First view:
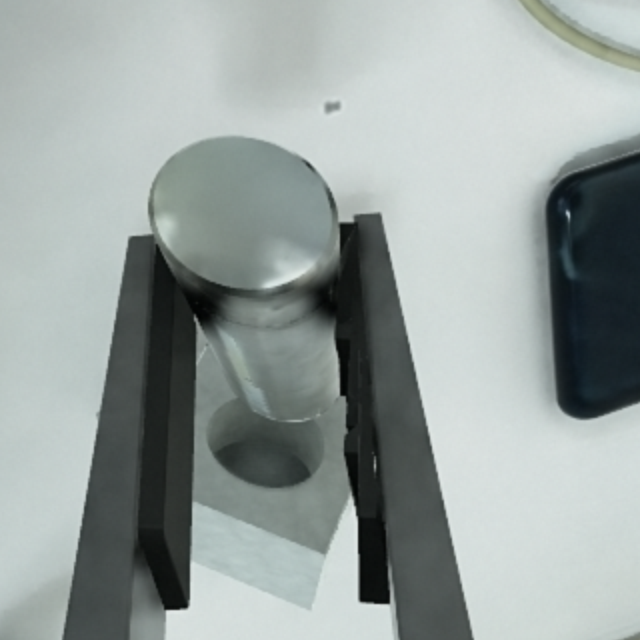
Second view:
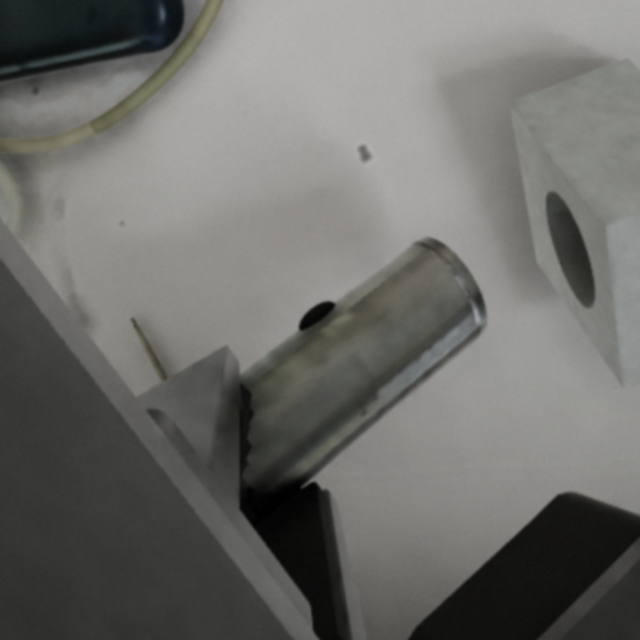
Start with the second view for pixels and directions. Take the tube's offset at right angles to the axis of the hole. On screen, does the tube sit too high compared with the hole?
Yes
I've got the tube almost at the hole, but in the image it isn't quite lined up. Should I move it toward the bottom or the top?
bottom
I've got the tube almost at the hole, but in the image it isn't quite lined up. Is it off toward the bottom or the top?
top
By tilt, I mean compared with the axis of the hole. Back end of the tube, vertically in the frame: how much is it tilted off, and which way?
14°, down
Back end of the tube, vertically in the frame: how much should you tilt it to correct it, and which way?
14°, up
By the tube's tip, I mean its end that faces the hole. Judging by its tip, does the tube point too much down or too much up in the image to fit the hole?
up
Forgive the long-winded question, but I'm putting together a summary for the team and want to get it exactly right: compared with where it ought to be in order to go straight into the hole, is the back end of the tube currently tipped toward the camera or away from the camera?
Toward
